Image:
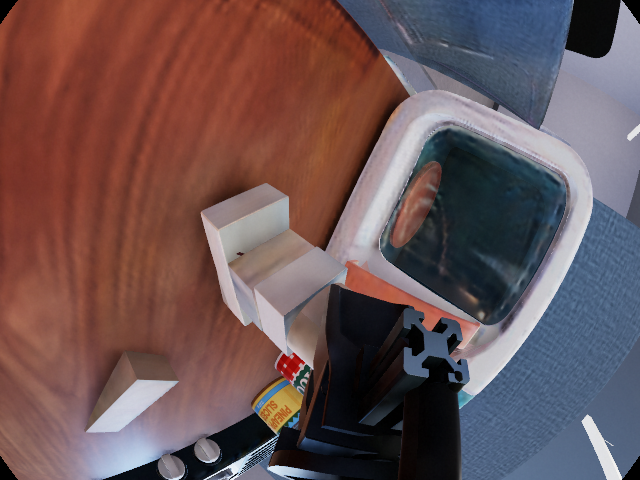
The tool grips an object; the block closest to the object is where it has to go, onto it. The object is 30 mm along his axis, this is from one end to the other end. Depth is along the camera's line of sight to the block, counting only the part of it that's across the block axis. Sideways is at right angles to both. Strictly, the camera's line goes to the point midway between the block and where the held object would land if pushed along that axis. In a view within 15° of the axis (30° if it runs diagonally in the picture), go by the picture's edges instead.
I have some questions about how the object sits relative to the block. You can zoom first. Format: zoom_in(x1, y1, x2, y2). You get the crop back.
zoom_in(210, 240, 390, 420)
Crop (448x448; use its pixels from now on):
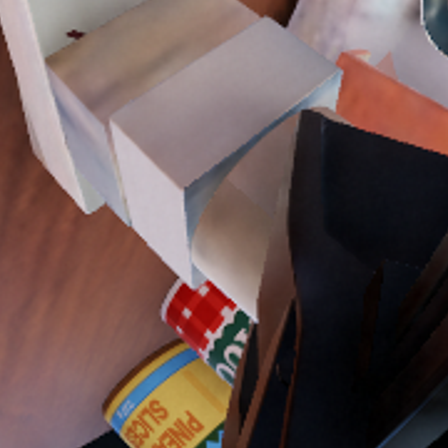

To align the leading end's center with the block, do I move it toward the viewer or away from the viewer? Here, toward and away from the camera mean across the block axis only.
away
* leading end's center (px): (266, 190)
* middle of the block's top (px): (265, 189)
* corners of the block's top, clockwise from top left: (182, 191), (345, 67), (320, 186), (192, 293)
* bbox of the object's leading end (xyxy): [189, 104, 334, 268]
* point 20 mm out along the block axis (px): (369, 276)
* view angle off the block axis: 70°
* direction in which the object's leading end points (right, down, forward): [-0.72, -0.49, 0.49]
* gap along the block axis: 1.1 mm
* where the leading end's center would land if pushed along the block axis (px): (260, 185)
